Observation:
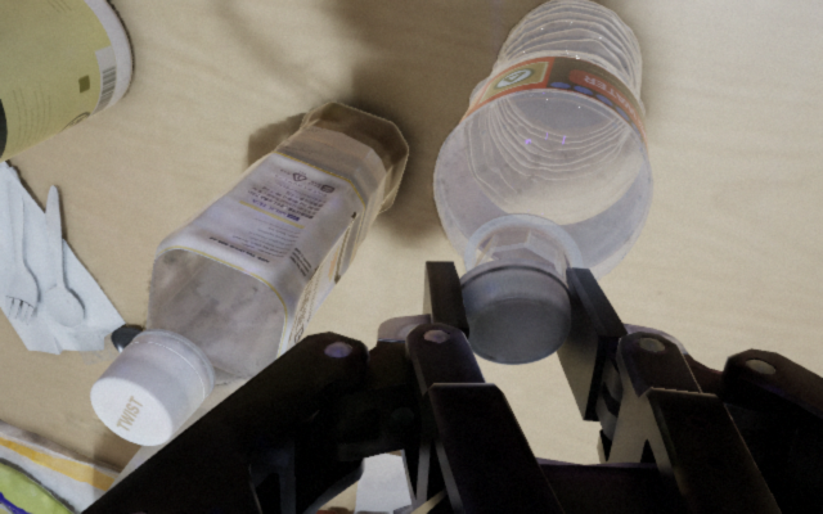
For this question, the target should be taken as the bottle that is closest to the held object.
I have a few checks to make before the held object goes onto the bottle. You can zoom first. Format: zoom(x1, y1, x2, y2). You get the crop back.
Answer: zoom(440, 160, 650, 370)
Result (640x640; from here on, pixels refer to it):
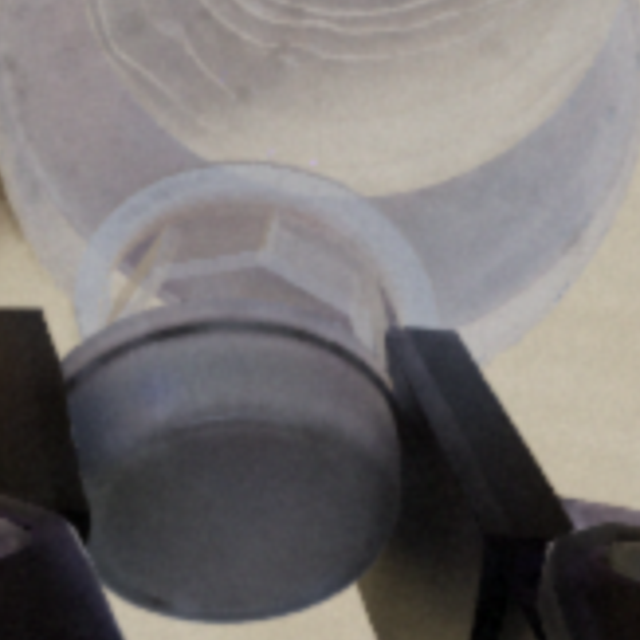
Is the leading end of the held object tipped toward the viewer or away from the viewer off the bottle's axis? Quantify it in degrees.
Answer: Toward, 5°
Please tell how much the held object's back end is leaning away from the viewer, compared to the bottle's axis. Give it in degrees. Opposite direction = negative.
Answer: 5
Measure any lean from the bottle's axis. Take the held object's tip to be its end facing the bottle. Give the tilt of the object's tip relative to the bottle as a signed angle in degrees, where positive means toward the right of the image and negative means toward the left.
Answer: -15°
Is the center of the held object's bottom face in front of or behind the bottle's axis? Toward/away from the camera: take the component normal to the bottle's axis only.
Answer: Behind
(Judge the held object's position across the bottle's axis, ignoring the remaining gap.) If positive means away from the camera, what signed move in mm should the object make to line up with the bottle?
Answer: -2.8 mm
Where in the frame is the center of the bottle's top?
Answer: [242, 375]
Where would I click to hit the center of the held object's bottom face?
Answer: [211, 424]
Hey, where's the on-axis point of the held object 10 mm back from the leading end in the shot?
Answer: [225, 511]
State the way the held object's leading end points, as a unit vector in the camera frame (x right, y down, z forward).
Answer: [0.01, -0.63, 0.78]
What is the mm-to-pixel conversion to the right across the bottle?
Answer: 12.3
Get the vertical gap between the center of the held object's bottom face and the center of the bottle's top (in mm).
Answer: 3.8 mm
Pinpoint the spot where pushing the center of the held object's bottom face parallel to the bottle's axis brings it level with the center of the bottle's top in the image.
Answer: [217, 398]
